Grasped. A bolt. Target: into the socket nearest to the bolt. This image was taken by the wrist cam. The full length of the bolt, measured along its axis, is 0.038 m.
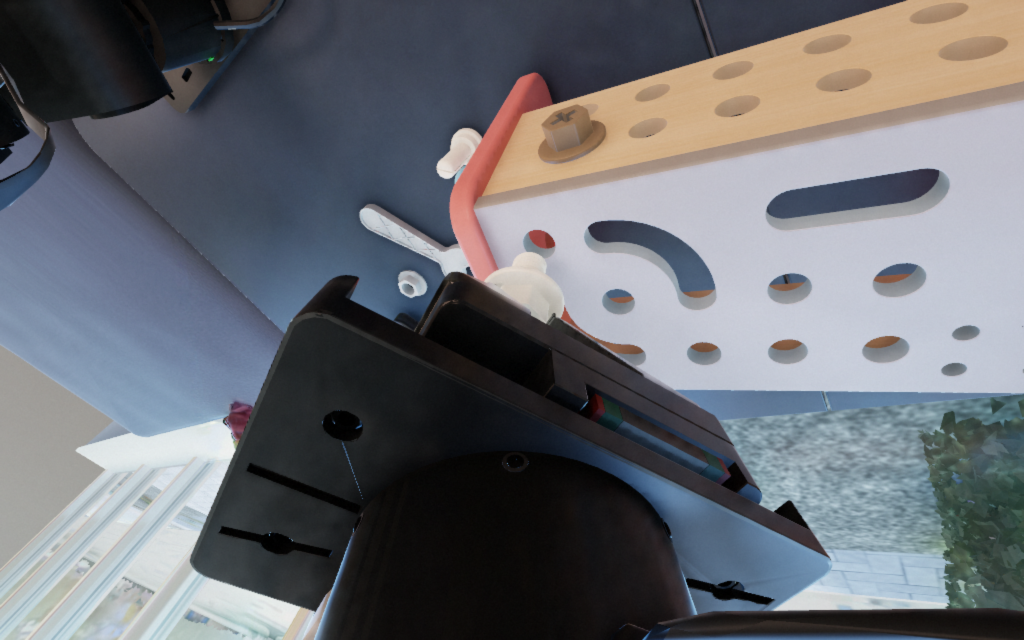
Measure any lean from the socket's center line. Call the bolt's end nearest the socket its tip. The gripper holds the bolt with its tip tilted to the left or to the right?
The tip is tilted to the left.

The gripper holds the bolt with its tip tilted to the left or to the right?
The tip is tilted to the left.

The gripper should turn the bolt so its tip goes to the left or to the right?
So the tip goes to the right.

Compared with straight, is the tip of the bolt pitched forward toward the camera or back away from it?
The tip is pitched back away from the camera.

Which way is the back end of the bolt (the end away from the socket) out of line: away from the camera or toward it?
Toward it

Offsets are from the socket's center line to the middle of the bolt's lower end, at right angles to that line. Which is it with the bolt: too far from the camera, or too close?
Too close to the camera, 3 mm.

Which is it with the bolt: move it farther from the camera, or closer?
Move it farther from the camera, 3 mm.

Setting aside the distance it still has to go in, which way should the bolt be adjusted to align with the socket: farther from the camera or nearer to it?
Farther
